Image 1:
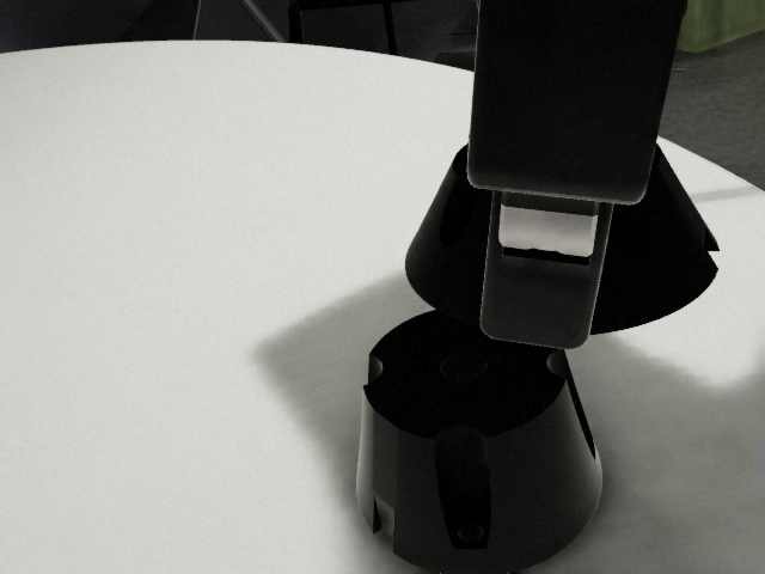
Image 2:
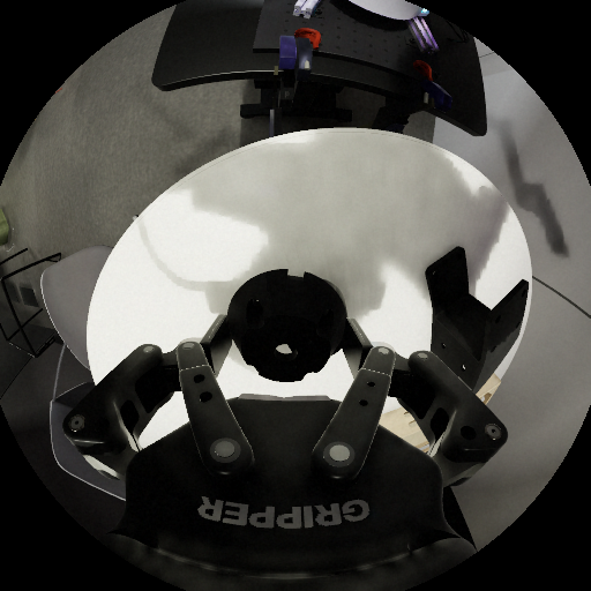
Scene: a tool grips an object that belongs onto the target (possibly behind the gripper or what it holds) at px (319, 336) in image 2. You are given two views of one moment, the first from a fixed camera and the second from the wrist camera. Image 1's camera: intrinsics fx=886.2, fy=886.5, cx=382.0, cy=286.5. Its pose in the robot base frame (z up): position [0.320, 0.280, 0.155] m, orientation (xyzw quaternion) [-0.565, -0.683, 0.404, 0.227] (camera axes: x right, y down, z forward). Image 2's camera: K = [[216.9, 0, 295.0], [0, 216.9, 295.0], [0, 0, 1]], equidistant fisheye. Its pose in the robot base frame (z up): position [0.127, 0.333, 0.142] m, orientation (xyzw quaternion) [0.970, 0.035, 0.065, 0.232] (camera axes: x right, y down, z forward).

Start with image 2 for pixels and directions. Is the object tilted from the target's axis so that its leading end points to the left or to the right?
right

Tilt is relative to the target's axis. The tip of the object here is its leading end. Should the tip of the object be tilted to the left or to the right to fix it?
The tip should be tilted to the left.

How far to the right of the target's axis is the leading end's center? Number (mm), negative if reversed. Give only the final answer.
-20

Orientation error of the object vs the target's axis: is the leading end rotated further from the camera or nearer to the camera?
further

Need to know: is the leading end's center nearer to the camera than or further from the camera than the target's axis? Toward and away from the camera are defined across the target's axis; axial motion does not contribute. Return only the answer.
nearer

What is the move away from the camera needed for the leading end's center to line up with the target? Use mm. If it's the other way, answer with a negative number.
26
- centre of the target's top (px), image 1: (463, 366)
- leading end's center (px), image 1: (557, 251)
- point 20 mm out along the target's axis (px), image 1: (455, 297)
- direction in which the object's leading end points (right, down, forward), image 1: [0.12, 0.86, 0.50]
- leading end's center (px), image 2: (286, 326)
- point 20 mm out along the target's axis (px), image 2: (325, 354)
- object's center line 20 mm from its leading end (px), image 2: (285, 347)
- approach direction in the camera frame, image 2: [-0.11, -0.45, 0.88]
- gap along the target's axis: 15 mm
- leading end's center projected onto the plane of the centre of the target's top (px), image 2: (284, 313)
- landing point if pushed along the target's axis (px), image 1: (559, 300)

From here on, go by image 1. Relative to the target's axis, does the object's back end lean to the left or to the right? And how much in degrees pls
right, 1°
